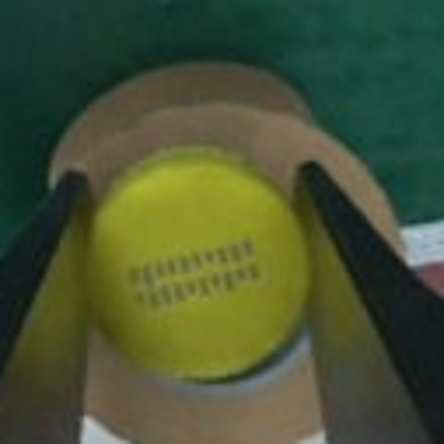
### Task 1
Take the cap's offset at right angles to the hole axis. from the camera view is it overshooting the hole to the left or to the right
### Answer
to the left

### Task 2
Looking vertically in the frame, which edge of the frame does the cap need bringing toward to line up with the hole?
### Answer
The bottom edge

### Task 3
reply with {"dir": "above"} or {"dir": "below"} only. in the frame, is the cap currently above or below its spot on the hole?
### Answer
{"dir": "above"}
